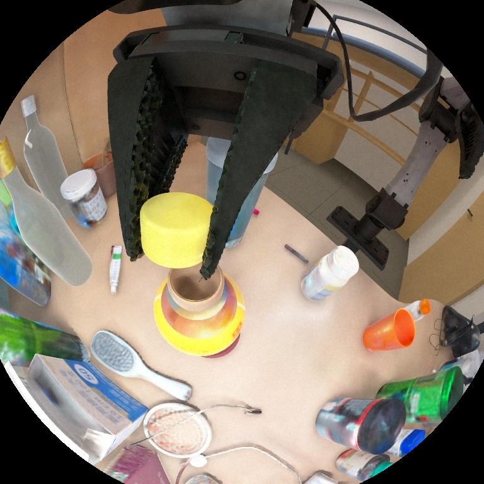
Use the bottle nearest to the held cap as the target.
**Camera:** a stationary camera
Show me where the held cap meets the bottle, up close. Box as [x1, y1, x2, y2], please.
[80, 190, 240, 350]
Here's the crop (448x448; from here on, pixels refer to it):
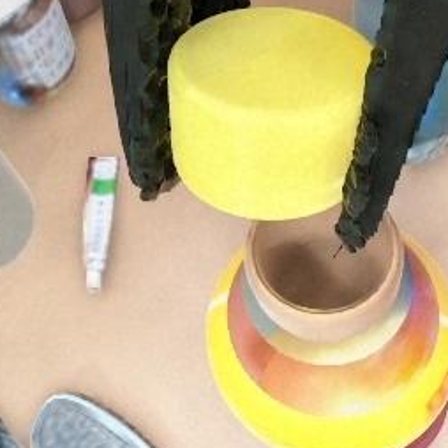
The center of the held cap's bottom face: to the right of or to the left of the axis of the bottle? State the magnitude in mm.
5.7 mm left
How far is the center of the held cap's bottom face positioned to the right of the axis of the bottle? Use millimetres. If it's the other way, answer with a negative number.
-5.7
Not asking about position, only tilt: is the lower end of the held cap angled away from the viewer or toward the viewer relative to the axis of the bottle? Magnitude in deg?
14° toward
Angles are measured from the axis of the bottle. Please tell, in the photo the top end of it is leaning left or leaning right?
right
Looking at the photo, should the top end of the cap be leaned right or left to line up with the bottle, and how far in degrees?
Left, 9°
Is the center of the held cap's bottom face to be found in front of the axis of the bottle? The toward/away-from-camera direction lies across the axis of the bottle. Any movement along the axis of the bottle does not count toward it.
no
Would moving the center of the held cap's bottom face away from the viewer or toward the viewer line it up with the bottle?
toward
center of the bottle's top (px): (322, 244)
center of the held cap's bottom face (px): (271, 146)
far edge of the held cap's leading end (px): (263, 89)
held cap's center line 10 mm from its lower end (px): (273, 92)
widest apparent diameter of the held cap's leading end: 196 px
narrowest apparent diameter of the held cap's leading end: 132 px
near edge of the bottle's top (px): (338, 318)
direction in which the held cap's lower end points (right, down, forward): [-0.24, 0.76, 0.60]
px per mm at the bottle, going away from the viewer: 5.7
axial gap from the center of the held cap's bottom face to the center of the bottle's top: 11.5 mm
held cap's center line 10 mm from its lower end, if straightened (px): (264, 104)
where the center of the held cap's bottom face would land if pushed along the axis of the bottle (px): (278, 185)
